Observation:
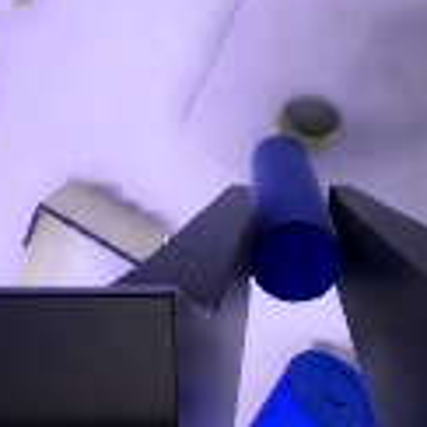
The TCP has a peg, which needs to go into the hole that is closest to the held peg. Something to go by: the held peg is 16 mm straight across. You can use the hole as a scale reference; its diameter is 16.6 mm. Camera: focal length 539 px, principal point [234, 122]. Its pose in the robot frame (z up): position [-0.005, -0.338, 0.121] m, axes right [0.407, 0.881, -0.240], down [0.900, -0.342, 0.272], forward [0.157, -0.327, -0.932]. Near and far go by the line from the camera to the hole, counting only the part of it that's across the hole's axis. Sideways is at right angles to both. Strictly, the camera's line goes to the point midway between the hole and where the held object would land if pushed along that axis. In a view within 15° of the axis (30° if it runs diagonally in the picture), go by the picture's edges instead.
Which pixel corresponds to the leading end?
[280, 163]
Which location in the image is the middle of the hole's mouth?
[308, 124]
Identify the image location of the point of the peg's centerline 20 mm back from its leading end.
[285, 194]
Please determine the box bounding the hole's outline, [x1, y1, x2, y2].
[277, 93, 340, 153]
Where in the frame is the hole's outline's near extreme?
[320, 96]
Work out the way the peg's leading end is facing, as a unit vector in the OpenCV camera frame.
[0.03, -0.28, 0.96]
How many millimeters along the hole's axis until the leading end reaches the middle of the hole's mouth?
Hard to tell from this far: probably 4 to 20 mm. A closer look would help.
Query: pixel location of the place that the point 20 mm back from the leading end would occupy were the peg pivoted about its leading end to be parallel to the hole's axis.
[266, 193]
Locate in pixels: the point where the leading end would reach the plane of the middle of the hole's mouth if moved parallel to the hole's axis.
[285, 152]
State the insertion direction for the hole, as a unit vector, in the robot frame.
[0.00, 0.00, -1.00]
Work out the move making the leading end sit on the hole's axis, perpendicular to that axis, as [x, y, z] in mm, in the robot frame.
[-5.2, 9.0, 0.0]
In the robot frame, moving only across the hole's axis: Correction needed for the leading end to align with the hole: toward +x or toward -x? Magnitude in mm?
-x, 5 mm
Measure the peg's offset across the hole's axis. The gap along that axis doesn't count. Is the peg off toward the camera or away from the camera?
away from the camera
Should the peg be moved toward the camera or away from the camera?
toward the camera
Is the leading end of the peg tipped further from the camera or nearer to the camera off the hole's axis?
further
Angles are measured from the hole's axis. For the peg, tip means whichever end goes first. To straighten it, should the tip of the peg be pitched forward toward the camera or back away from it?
The tip should be pitched forward toward the camera.
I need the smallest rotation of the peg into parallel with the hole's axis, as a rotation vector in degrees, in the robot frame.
[11, -5, 0]
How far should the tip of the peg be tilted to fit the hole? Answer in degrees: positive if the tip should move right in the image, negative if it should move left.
+12°
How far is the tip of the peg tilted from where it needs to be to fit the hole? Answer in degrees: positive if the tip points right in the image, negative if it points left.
-12°
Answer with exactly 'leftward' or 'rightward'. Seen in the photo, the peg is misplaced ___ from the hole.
leftward
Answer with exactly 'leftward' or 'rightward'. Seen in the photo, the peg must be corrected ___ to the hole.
rightward
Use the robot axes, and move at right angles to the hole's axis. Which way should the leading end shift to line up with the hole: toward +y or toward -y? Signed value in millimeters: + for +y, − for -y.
9
